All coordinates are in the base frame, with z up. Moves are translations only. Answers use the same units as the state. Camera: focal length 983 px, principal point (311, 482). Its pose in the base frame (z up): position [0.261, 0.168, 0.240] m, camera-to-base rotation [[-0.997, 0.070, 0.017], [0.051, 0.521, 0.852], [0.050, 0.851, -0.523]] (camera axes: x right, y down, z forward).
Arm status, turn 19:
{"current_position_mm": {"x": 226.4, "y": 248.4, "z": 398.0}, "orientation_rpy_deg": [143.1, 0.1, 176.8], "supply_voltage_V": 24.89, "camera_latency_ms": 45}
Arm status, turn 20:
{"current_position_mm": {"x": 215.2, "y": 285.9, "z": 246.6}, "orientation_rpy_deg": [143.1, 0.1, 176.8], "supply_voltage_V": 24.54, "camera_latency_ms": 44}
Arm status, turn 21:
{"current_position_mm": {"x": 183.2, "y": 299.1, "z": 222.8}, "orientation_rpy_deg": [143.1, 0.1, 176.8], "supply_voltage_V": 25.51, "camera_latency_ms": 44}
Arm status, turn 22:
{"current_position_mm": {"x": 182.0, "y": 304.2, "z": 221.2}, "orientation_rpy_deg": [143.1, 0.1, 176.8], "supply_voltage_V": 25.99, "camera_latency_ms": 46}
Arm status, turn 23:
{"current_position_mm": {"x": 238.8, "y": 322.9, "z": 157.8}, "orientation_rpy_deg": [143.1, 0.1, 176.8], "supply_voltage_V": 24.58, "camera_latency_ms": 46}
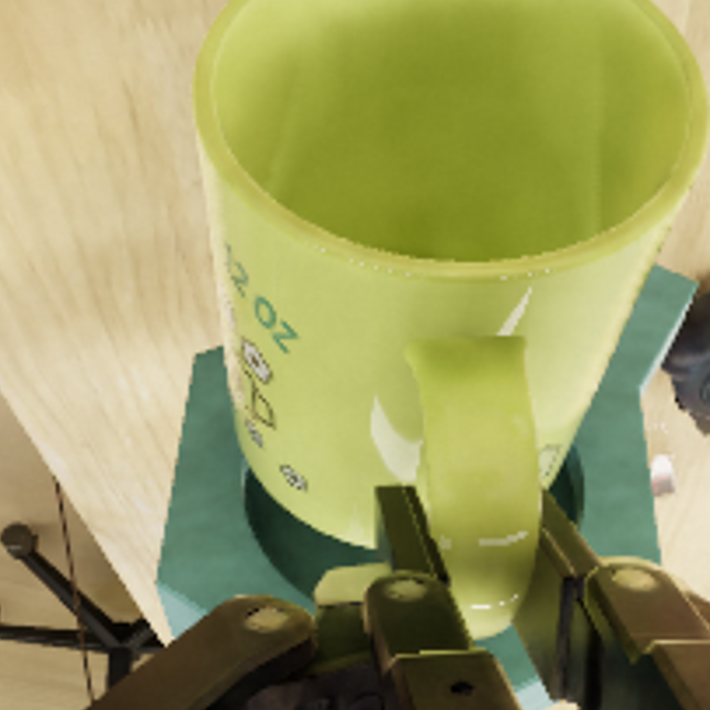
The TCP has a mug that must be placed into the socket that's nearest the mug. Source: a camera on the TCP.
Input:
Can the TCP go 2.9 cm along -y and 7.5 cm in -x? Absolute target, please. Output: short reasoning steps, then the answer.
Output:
Now at {"x": 238.8, "y": 322.9, "z": 157.8}
Move by {"x": -75.0, "y": -29.0, "z": 0.0}
x: 238.8 - 75.0 = 163.8
y: 322.9 - 29.0 = 293.9
z: 157.8 + 0.0 = 157.8
Final answer: {"x": 163.8, "y": 293.9, "z": 157.8}
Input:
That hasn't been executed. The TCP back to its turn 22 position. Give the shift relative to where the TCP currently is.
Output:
{"x": -56.8, "y": -18.7, "z": 63.4}
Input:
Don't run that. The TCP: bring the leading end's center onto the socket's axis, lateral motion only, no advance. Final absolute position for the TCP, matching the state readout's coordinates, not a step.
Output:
{"x": 235.7, "y": 323.0, "z": 168.2}
